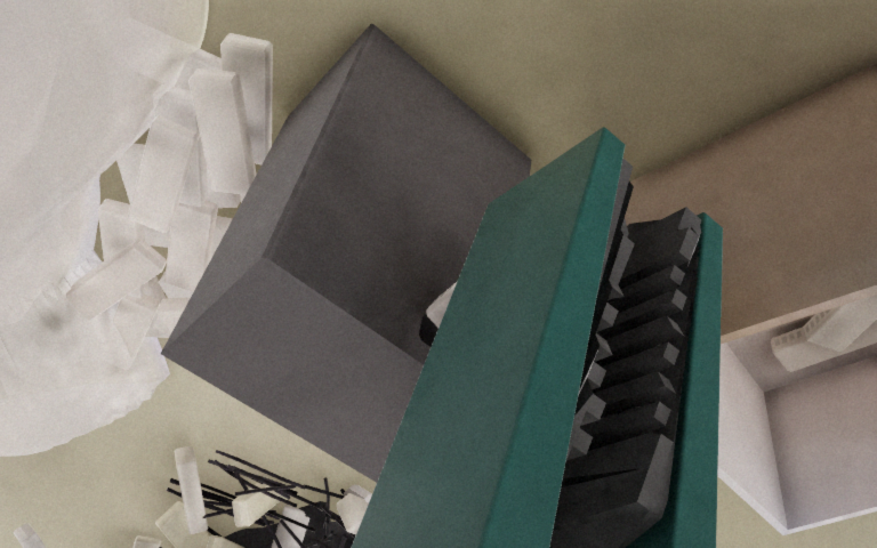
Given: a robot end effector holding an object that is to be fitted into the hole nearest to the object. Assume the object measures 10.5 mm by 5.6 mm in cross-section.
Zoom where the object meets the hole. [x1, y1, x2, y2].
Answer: [390, 260, 510, 380]
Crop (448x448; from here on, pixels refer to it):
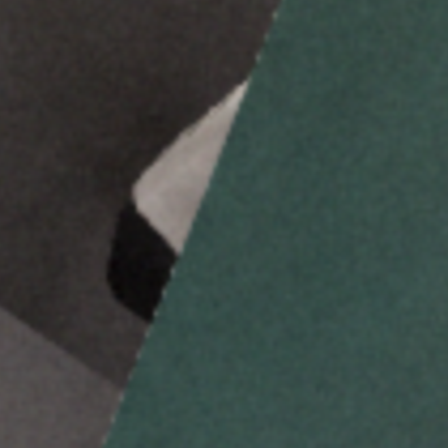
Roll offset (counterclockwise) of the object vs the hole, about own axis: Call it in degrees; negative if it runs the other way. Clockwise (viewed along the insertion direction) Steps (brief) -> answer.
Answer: Across its leading end, its midline runs from (138, 173) to (291, 338)
Matched to the hole, that would run from (129, 195) to (298, 315)
So it's rolled about 20° clockwise
Final answer: -20
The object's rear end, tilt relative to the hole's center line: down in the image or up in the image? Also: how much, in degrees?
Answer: 3° up
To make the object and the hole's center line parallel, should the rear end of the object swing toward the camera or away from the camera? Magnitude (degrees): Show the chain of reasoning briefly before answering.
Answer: If it were straight, the object would be seen about 52° from end-on
It's seen about 57° from end-on
Its rear end leans 57 - 52 = 5° away from the camera, so its leading end points toward the camera
Final answer: 5° toward
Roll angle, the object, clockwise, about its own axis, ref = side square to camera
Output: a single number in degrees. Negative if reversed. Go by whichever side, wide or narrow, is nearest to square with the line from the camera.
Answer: -9
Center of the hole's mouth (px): (207, 303)
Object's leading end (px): (215, 256)
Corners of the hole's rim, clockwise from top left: (125, 185), (307, 315), (289, 421), (101, 290)
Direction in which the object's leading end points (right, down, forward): [-0.65, 0.55, 0.52]
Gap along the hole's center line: 1.5 mm
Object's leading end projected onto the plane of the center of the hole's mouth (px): (193, 270)
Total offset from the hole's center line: 1.7 mm
